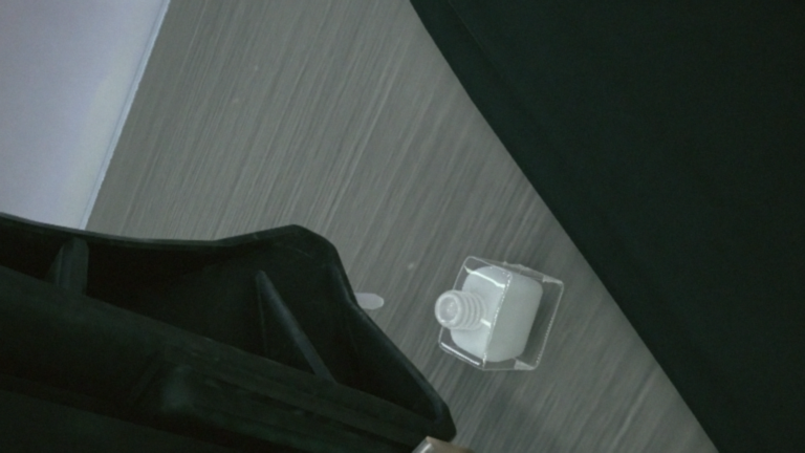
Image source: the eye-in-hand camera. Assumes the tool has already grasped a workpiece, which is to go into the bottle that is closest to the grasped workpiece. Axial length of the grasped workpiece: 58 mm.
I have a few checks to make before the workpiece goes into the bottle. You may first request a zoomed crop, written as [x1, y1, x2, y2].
[330, 240, 470, 380]
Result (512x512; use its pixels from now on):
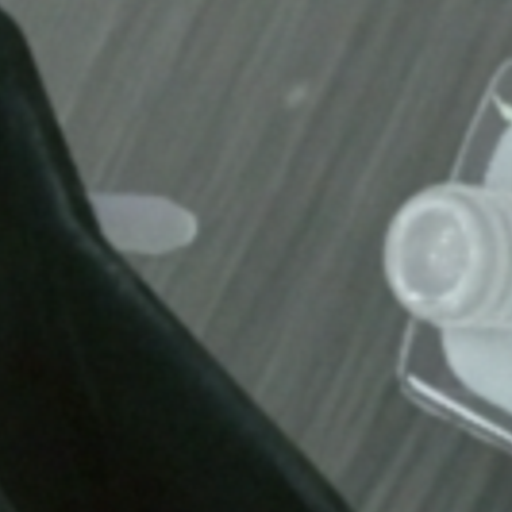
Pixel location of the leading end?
[185, 227]
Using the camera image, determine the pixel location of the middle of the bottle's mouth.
[429, 253]
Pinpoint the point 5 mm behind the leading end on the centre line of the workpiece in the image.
[142, 223]
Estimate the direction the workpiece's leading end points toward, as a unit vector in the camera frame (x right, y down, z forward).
[0.64, 0.14, 0.76]
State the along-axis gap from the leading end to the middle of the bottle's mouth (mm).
25.2 mm
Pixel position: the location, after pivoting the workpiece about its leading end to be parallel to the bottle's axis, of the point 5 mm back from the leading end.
[139, 223]
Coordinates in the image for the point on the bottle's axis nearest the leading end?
[214, 232]
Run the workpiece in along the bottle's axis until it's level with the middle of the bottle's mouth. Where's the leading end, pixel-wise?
[400, 248]
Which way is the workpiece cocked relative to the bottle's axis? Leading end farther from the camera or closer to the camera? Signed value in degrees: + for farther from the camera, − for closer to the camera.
3.5
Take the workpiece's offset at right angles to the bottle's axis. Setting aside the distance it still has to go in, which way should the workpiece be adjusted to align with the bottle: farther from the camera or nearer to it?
Nearer
